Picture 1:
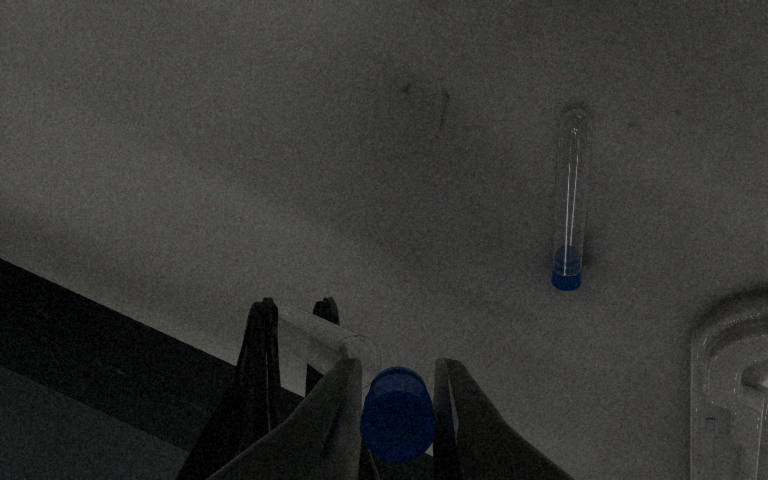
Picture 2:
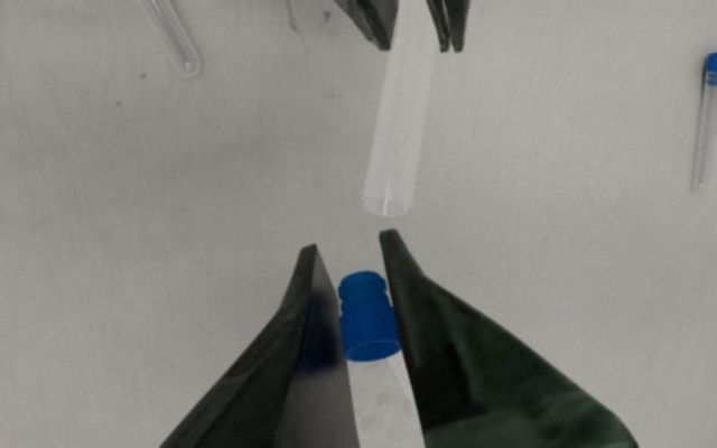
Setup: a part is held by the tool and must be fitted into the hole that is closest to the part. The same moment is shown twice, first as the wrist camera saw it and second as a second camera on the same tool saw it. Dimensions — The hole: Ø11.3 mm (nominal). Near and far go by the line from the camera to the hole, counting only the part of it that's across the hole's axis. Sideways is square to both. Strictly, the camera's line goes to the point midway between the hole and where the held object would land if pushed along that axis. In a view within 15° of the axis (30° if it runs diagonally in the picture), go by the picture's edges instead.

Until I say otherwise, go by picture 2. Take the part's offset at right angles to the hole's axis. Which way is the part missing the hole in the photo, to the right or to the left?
It's missing it to the left.
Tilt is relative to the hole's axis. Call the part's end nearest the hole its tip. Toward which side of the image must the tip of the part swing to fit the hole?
Right
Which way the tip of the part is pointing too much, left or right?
It points too much to the left.
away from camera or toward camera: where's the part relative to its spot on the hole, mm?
toward camera, 1.5 mm
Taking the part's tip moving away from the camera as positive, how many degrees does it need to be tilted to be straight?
-13.3°
